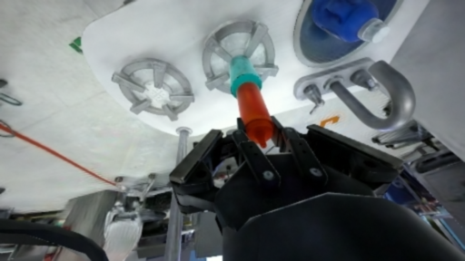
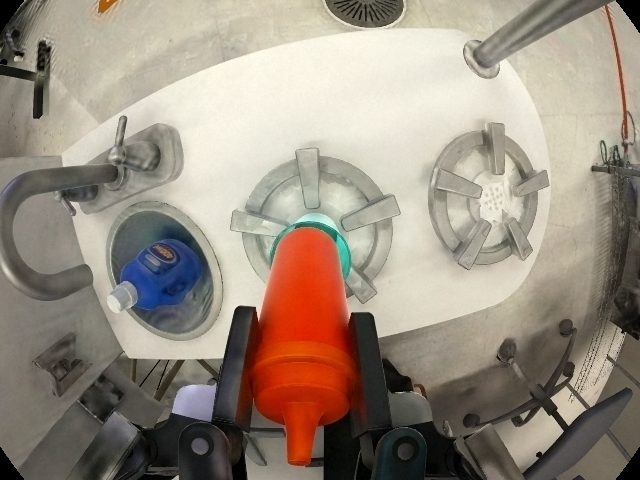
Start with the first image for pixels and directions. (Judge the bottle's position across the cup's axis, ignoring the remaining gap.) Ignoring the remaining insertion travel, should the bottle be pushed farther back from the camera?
No.

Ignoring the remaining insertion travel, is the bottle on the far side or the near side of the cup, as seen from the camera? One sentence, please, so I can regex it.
It is on the far side.

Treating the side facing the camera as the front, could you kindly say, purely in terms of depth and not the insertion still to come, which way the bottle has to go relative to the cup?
Toward the front

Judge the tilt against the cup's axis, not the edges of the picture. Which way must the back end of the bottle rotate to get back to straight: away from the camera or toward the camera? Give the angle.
Away from the camera, 12°

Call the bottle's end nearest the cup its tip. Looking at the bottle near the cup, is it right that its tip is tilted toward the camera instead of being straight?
No

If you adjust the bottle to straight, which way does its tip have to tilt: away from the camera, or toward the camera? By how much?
Toward the camera, 12 degrees
